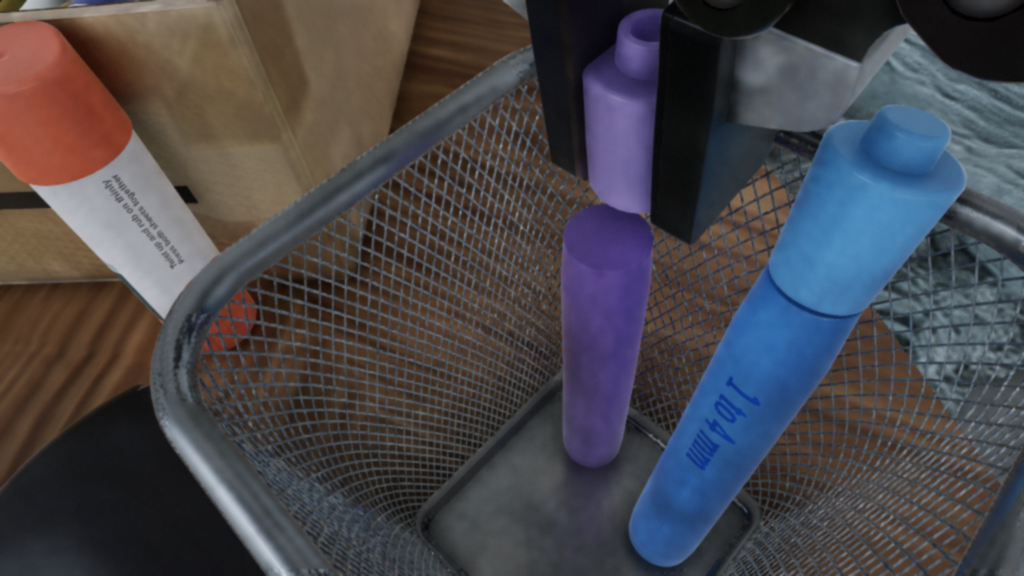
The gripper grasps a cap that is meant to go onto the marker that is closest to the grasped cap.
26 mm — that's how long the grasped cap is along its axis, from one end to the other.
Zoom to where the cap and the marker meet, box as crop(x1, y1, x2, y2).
crop(460, 30, 800, 370)
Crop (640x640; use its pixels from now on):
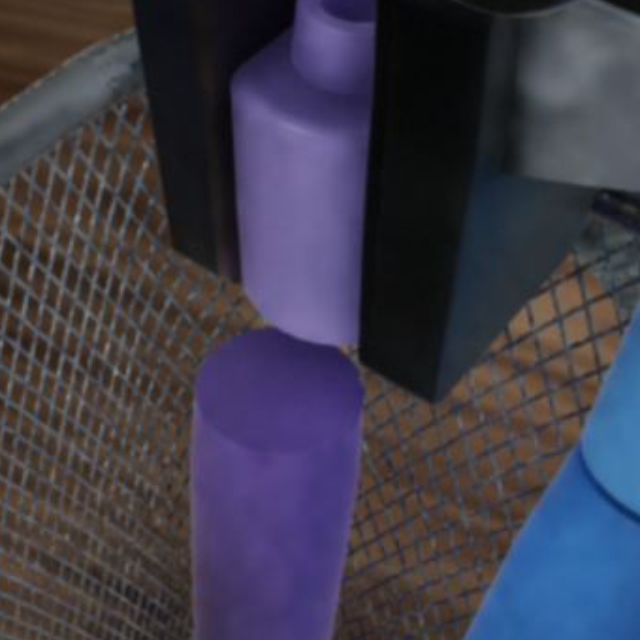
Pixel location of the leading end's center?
[336, 279]
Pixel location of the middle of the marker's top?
[279, 387]
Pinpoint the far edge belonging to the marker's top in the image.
[287, 325]
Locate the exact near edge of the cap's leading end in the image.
[328, 350]
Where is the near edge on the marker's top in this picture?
[269, 455]
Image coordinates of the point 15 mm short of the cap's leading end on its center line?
[352, 131]
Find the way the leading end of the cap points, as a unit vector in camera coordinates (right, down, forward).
[0.08, 0.58, 0.81]
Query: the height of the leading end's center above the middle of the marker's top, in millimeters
12.7
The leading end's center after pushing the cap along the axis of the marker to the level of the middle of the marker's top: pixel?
[321, 378]
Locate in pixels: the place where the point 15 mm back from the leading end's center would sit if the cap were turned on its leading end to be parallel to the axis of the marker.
[358, 132]
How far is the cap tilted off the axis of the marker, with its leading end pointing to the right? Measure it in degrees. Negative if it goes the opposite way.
1
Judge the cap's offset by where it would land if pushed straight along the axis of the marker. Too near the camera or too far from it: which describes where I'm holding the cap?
Too far from it.
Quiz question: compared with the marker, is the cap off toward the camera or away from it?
Away from it
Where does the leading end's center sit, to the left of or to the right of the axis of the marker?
Right
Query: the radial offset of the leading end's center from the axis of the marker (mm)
4.1
